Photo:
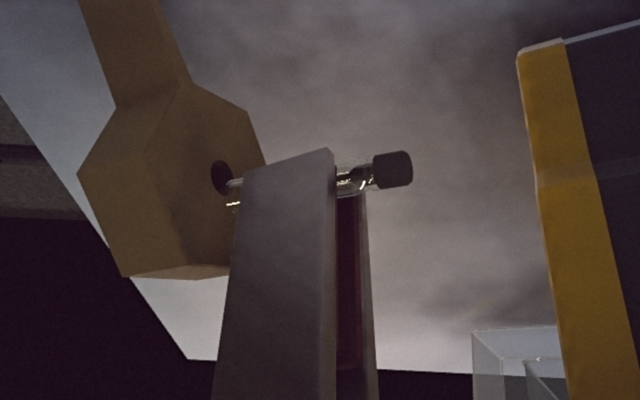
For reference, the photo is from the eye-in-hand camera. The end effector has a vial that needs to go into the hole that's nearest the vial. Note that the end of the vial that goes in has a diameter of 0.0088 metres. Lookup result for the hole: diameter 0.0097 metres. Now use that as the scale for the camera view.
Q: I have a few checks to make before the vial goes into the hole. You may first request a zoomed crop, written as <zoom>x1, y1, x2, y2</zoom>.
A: <zoom>150, 130, 300, 280</zoom>
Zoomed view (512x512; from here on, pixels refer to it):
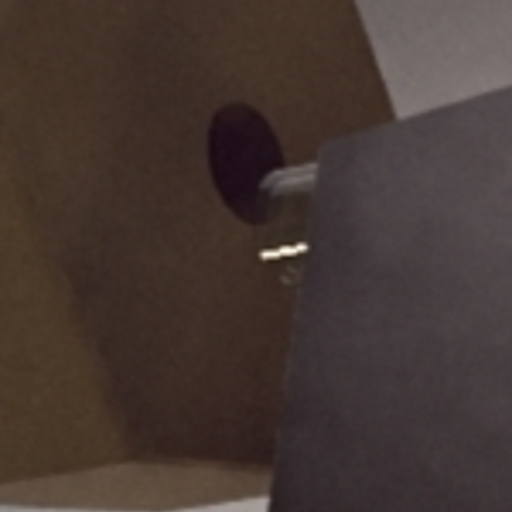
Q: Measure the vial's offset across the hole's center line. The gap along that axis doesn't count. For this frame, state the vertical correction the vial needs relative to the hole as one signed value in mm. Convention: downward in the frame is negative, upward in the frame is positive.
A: +5.4 mm
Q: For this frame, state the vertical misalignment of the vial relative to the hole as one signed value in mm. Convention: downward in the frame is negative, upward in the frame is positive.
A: -5.4 mm
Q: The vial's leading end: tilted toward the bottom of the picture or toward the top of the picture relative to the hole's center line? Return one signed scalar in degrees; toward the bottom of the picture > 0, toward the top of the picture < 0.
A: -3
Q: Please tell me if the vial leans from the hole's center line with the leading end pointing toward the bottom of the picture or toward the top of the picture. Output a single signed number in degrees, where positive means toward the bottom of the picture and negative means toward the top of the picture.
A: -3
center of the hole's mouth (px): [248, 163]
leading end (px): [283, 228]
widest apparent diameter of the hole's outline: 128 px
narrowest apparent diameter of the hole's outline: 75 px
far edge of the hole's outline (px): [283, 156]
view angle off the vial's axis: 53°
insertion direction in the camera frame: [-0.88, 0.19, 0.44]
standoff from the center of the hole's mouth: 0.21 cm
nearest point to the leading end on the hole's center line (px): [270, 157]
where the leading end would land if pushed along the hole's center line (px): [261, 234]
